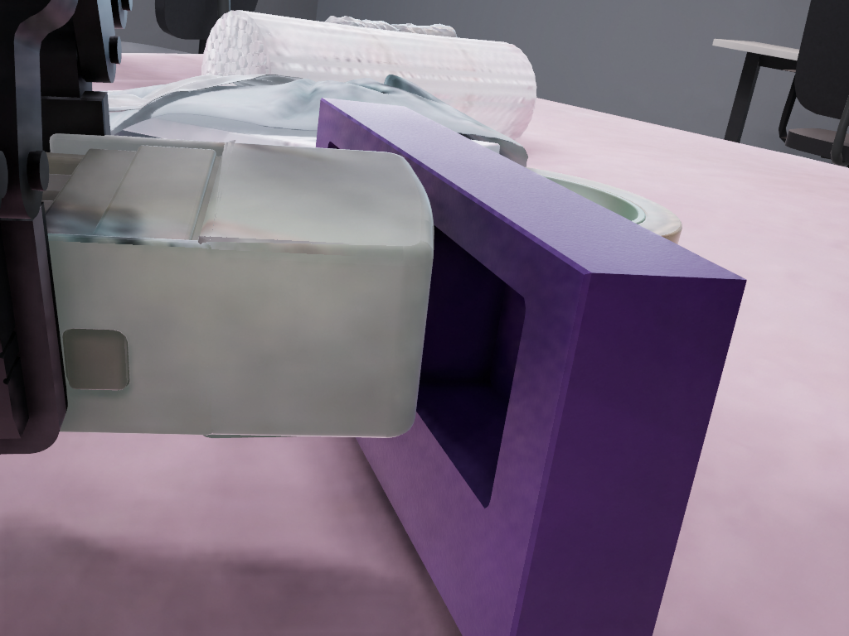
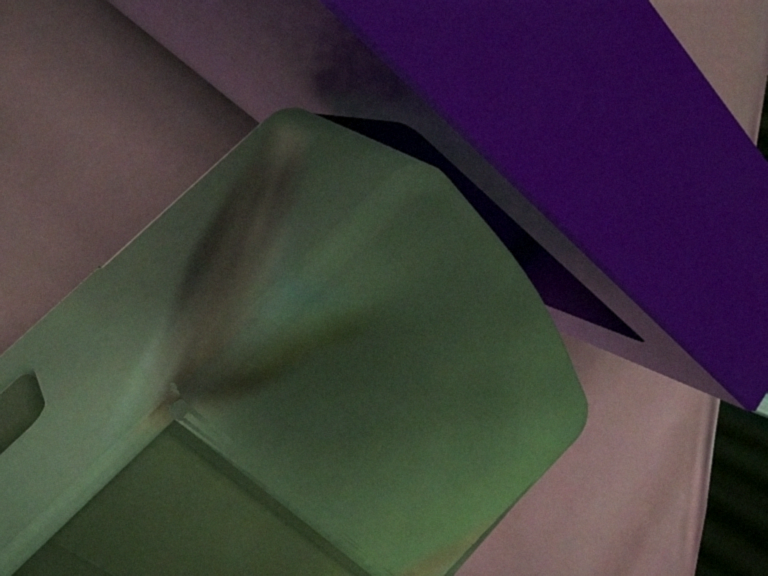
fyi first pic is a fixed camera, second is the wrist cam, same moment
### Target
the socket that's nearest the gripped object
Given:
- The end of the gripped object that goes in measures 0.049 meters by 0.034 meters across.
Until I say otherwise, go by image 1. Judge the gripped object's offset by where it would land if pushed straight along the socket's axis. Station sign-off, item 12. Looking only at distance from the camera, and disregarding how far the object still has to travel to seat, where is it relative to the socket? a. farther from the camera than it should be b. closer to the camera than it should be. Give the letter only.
a

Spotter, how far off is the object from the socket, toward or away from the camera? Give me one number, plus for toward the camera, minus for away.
-1.8 mm

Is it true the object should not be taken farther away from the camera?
Yes

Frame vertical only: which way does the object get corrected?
Toward the bottom

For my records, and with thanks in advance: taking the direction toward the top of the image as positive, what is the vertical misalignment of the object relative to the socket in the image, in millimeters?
+11.1 mm

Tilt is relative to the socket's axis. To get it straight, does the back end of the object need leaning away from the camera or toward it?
Toward the camera

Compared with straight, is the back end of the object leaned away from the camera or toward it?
Away from the camera
